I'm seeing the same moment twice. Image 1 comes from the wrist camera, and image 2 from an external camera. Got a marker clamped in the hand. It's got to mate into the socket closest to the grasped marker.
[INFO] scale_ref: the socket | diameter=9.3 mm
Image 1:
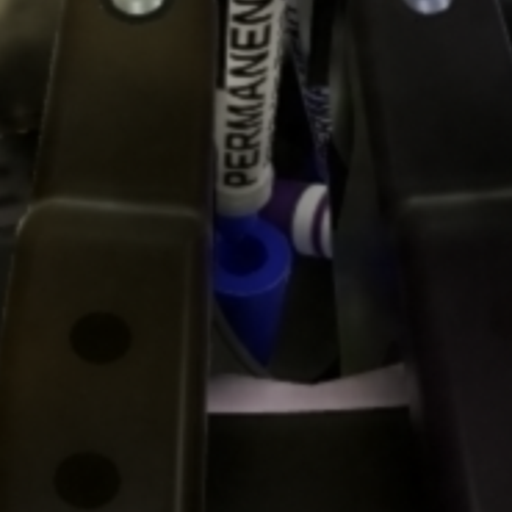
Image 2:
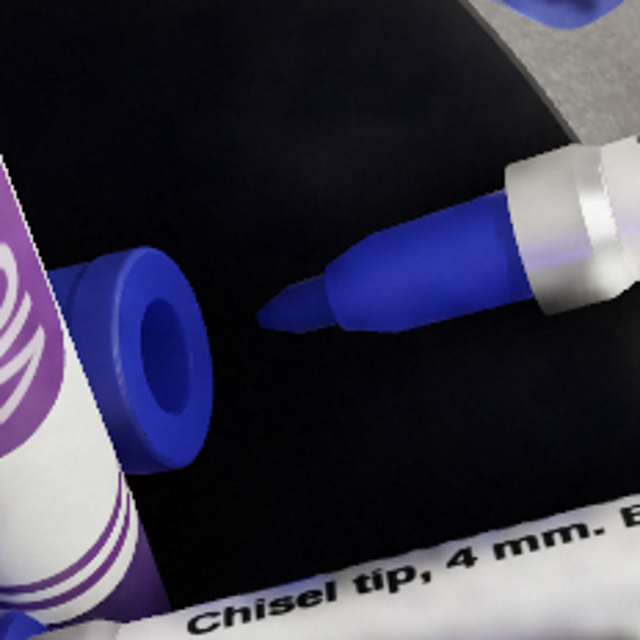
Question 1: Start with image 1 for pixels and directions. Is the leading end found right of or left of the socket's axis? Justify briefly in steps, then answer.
Leading end at (231, 241), socket at (240, 254)
Gap along the axis ≈ 8.1 mm
Pushed straight in, it lands at (229, 261)
Its miss has a component of 10.3 px left
Scale that way ≈ 5.39 px/mm
Offset = 10.3 / 5.39 = 1.9 mm
Final answer: left
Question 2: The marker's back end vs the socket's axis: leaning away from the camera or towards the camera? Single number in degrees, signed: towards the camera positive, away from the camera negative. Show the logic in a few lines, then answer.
If it were straight, the marker would be seen about 31° from end-on
It's seen about 25° from end-on
Its back end leans 31 - 25 = 6° towards the camera, so its leading end points away from the camera
Final answer: 6
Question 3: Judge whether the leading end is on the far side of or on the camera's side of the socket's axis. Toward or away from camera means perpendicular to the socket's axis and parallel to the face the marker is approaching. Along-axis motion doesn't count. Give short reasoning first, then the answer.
Image 1: leading end at (231, 241), socket at (240, 254)
Image 2: leading end at (260, 319), socket at (167, 357)
Let g be the gap along the axis, d the offset away from image 1's camera, and s the offset to the right in image 1
s ≈ -1.9 mm
In image 1 it looks 2.3 mm out along the axis: 0.51 g + 0.86 d + 0.01 s = 2.3
In image 2 it looks 8.2 mm out along the axis: 0.91 g - 0.05 d - 0.41 s = 8.2
Solving: g = 8.0 mm, d = -2.1 mm
Final answer: camera's side
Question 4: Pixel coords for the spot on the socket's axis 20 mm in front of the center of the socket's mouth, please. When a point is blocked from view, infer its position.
(245, 199)
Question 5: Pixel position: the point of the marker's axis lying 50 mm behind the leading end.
(240, 103)
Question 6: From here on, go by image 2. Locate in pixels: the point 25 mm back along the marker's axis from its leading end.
(554, 234)
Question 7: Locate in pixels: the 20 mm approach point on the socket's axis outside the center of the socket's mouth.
(393, 318)
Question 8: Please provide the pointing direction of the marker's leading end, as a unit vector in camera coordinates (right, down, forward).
[-0.89, 0.24, 0.39]
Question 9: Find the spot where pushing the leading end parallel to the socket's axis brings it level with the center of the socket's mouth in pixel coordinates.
(174, 335)
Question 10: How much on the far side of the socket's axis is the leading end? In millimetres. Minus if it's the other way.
2.2
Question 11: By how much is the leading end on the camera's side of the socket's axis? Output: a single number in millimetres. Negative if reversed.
-2.2
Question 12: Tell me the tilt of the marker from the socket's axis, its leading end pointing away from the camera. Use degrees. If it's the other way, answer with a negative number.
-1
